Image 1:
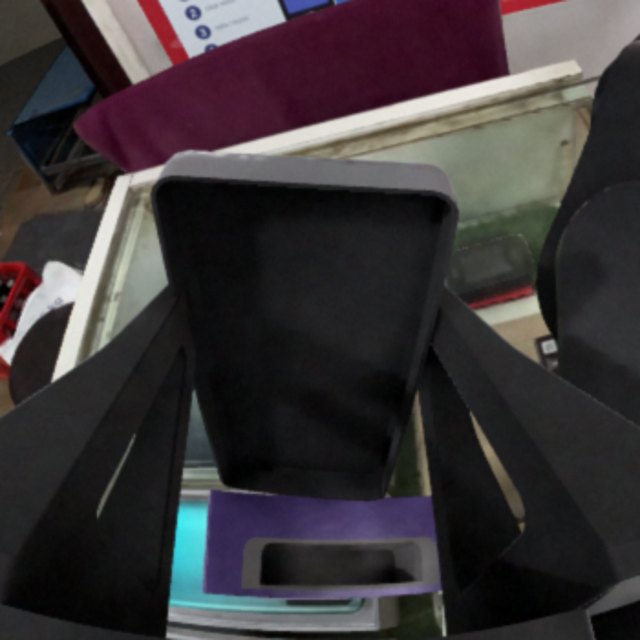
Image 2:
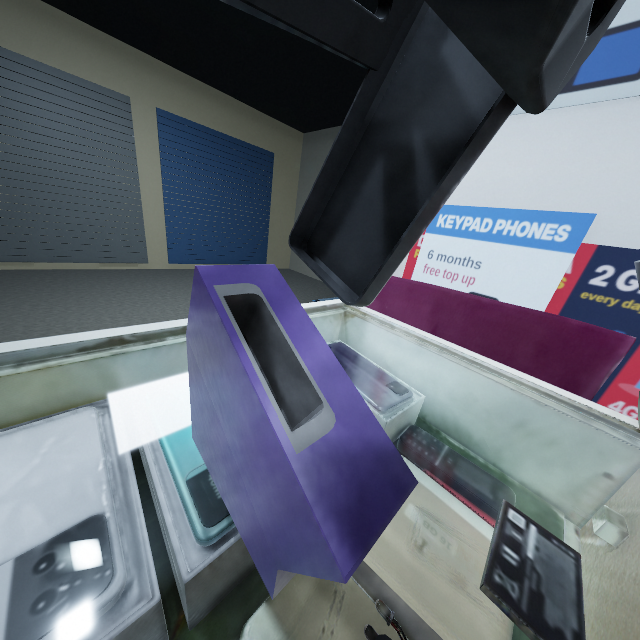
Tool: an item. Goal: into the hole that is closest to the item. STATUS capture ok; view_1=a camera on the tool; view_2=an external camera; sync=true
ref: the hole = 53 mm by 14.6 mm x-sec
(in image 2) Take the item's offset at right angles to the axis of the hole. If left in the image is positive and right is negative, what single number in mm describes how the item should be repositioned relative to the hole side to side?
+1.6 mm
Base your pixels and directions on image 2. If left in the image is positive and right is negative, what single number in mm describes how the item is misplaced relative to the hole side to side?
-1.6 mm
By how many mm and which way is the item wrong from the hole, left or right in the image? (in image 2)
1.6 mm right
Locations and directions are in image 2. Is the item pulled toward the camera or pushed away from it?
pushed
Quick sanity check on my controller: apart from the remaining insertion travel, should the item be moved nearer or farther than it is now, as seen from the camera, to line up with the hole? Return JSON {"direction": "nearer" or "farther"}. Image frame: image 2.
{"direction": "nearer"}
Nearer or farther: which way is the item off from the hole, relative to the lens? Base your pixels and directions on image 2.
Farther
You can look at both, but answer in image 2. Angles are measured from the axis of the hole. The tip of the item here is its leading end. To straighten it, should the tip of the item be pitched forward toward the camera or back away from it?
The tip should be pitched back away from the camera.
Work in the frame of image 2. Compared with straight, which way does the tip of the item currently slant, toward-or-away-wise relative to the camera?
Toward the camera
